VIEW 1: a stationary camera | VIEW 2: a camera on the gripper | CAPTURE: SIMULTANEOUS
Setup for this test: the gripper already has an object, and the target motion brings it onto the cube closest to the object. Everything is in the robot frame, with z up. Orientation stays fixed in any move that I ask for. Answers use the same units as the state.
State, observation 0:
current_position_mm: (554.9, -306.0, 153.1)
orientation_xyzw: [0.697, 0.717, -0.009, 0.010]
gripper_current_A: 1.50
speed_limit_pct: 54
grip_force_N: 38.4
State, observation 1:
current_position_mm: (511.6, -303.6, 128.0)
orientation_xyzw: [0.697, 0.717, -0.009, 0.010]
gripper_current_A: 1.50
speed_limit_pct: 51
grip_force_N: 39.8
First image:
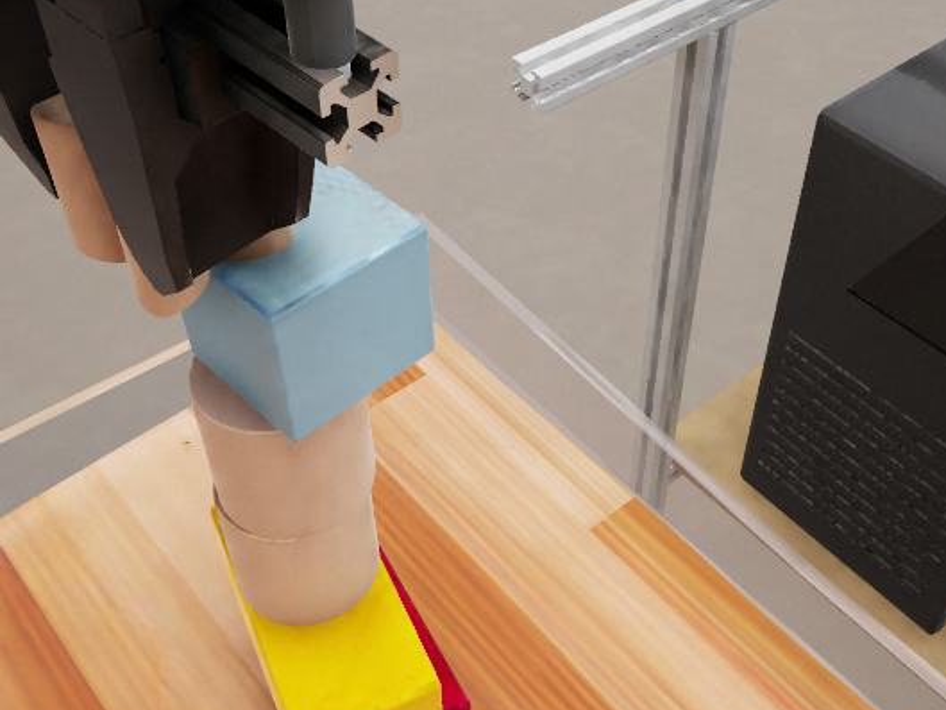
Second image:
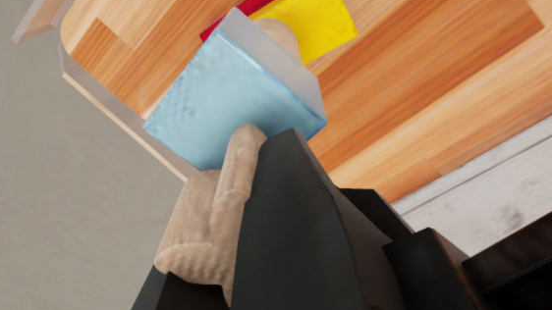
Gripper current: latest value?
1.50 A

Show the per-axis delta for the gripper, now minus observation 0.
(-43.3, 2.4, -25.1)

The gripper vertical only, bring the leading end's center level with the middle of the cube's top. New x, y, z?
(511.6, -303.6, 127.4)

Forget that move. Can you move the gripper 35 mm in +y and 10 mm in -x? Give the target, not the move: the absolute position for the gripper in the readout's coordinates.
(501.6, -268.6, 128.0)
